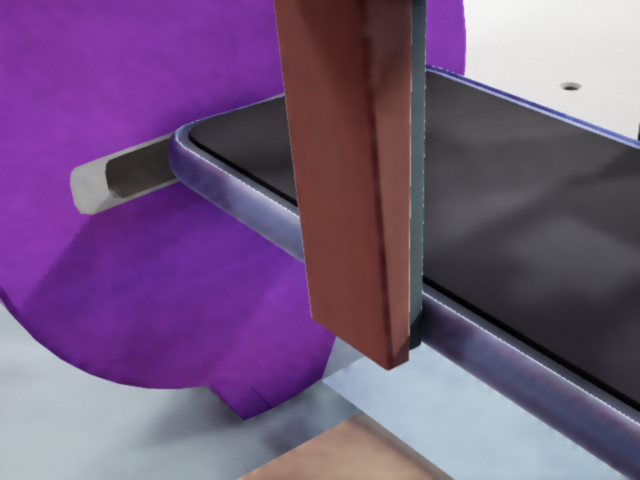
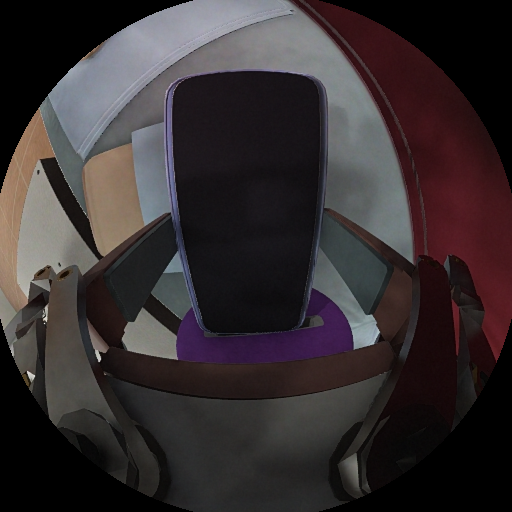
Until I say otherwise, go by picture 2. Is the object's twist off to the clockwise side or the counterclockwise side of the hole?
clockwise

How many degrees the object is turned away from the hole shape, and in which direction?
3° clockwise

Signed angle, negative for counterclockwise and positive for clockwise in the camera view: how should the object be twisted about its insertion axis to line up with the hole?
-3°

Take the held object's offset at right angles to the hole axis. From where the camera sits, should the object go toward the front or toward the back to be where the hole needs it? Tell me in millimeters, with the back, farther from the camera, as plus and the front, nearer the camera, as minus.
+2.9 mm

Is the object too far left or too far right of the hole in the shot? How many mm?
Left, 10.5 mm
